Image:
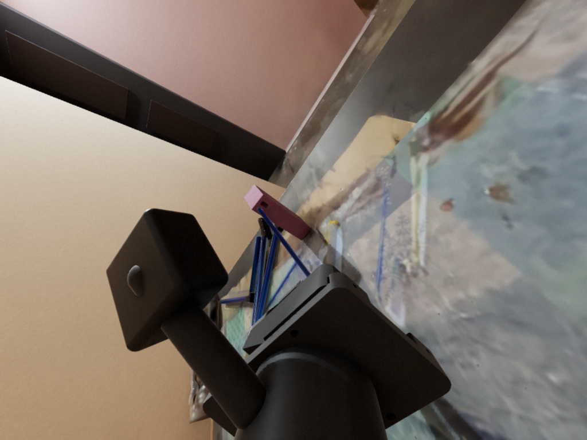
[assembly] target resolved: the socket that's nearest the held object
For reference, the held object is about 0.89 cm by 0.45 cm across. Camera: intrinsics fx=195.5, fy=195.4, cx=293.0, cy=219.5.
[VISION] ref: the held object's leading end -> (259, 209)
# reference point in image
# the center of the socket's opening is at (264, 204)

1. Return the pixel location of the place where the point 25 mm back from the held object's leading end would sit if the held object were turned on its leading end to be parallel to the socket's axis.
(265, 218)
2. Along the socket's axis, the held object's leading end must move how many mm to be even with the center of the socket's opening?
Can't tell exactly from this far: roughly 0 to 23 mm. A closer look would help.
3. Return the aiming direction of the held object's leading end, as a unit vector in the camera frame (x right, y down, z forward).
[-0.57, -0.69, 0.45]
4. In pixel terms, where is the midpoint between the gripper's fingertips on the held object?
(316, 282)
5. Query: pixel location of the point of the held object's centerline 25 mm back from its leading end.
(270, 223)
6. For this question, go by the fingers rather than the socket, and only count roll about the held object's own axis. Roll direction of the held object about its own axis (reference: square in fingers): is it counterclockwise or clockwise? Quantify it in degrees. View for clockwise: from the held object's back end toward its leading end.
Hard to tell from this view: probably between 27 degrees clockwise and 10 degrees counterclockwise. I'd look again from closer, or from another side.
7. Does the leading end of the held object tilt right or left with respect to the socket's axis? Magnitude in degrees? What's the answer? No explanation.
13 degrees left
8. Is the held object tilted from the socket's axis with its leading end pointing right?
No
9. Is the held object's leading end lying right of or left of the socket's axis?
Left
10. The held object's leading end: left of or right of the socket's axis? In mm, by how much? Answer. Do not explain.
10.3 mm left
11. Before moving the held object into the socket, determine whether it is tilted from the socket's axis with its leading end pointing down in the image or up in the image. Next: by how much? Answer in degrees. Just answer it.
22 degrees up
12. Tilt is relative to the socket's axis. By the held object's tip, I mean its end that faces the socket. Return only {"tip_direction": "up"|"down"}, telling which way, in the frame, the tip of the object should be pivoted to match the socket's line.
{"tip_direction": "down"}
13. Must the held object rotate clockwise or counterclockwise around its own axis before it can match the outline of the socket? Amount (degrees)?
Unclear from this view: probably between 7 degrees clockwise and 30 degrees counterclockwise. A closer look or another angle would help.
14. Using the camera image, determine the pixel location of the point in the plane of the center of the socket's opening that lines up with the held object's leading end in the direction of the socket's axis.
(256, 204)
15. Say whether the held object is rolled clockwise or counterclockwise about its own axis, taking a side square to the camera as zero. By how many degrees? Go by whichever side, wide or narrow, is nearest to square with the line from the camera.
Unclear from this view: probably between 10 degrees clockwise and 27 degrees counterclockwise. I'd look again from closer, or from another side.
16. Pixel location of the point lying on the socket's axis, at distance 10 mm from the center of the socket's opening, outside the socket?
(266, 207)
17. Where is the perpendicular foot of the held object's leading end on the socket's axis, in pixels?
(267, 209)
